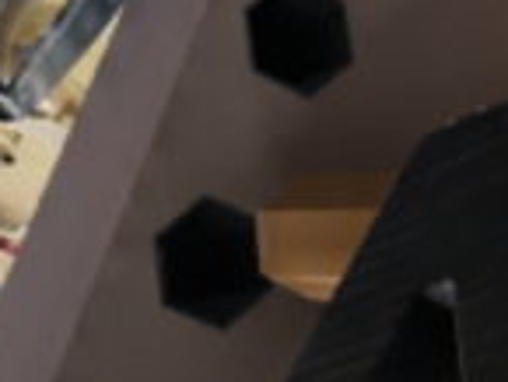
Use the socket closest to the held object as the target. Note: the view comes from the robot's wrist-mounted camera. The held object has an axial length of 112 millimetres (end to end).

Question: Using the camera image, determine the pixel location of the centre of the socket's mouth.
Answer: (214, 262)

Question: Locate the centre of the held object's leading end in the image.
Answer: (295, 236)

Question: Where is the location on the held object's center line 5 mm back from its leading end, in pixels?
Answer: (326, 236)

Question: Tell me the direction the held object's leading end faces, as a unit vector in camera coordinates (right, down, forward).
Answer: [-0.62, 0.16, 0.77]

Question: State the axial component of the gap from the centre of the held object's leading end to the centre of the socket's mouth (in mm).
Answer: 9.2

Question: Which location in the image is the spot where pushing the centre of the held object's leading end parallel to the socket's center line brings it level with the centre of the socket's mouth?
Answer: (259, 245)

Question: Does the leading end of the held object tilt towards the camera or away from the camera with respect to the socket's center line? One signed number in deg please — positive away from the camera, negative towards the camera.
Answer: -10

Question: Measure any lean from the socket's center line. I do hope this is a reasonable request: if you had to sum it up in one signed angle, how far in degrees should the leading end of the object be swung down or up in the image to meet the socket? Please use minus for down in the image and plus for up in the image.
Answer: -7°

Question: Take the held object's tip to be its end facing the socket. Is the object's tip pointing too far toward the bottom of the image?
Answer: No

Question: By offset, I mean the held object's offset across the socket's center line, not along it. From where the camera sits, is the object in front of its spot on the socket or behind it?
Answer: behind

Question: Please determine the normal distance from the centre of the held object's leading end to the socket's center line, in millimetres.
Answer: 4.9
